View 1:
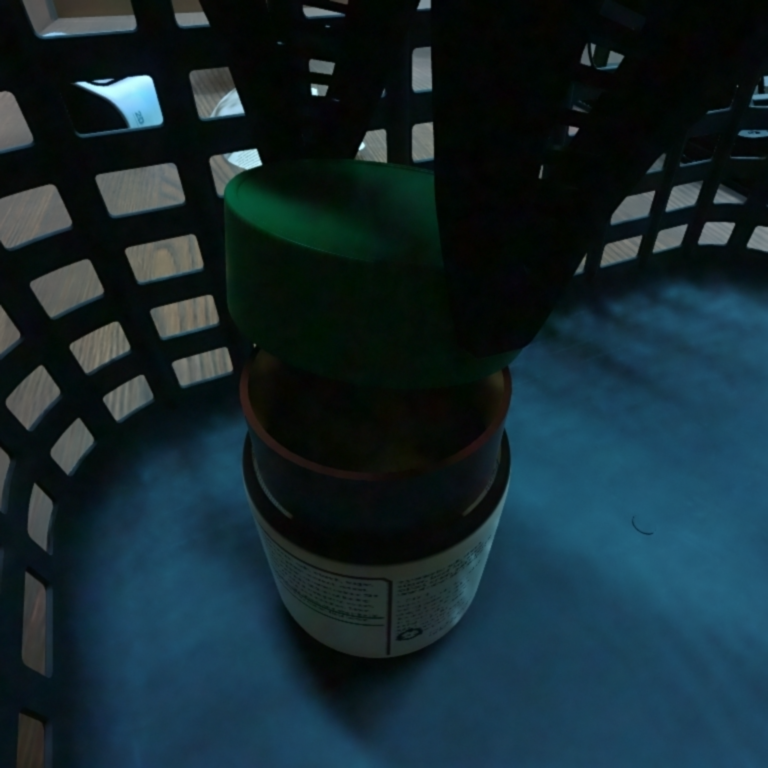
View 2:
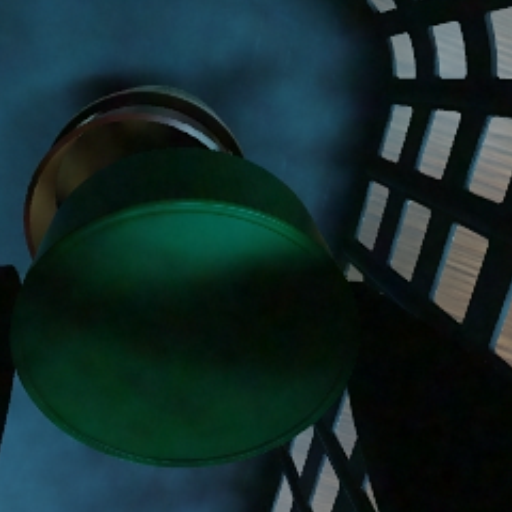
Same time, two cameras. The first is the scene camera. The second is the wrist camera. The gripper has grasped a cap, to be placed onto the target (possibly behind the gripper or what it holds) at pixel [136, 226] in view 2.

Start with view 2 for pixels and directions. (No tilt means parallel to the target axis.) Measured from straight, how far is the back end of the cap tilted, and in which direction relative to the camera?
10°, away from the camera
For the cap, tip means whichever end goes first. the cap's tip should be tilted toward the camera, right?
no
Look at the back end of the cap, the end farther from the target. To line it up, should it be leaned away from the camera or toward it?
Toward it
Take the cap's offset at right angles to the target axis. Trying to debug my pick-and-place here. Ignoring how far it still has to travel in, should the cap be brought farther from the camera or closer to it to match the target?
Closer
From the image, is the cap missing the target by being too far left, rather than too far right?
No
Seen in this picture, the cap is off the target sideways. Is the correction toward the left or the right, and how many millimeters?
Toward the left, 12.8 mm
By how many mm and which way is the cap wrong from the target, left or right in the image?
12.8 mm right
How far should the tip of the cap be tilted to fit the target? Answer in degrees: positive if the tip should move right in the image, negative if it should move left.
+3°
